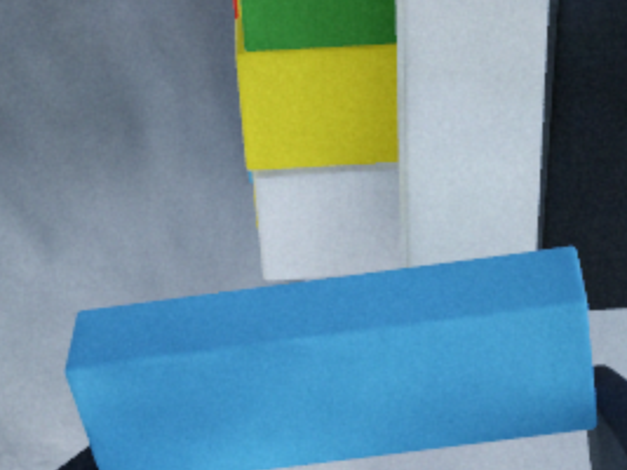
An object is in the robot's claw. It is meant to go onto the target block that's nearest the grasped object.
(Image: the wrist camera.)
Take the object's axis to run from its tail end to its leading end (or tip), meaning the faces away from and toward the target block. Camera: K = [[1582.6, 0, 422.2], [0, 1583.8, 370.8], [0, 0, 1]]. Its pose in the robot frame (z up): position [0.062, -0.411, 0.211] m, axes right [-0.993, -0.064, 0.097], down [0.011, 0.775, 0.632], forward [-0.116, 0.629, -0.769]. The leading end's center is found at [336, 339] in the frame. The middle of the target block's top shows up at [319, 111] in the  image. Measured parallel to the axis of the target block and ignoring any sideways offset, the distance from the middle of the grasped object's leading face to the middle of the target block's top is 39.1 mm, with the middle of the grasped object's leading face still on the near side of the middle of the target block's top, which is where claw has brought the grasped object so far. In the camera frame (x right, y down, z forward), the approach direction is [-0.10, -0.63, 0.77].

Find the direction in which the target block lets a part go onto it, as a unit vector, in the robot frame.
[0.00, 0.00, -1.00]
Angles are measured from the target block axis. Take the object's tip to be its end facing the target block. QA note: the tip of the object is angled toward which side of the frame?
Right
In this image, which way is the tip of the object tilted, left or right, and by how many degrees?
Right, 3 degrees
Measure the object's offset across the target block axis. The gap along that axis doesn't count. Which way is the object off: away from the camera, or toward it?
away
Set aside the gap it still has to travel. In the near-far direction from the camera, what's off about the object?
It's too far from the camera.
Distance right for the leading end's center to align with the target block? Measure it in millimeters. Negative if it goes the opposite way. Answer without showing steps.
0.4
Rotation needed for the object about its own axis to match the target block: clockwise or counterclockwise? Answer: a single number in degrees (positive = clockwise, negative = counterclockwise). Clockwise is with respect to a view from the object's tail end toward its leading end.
6
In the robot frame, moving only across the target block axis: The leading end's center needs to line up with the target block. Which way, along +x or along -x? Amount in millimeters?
+x, 0.1 mm
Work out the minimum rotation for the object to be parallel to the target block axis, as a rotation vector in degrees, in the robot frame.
[-1, -3, 0]
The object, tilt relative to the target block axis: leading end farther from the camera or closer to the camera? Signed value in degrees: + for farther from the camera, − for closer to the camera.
1
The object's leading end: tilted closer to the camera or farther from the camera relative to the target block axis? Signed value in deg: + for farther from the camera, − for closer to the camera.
1
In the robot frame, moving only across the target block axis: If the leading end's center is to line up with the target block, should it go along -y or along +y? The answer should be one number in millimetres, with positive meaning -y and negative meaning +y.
4.5
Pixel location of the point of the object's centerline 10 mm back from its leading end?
[336, 400]
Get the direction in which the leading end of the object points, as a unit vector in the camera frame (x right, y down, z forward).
[-0.04, -0.62, 0.78]
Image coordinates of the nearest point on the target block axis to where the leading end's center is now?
[337, 304]
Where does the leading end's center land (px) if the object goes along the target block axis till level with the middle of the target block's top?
[319, 143]
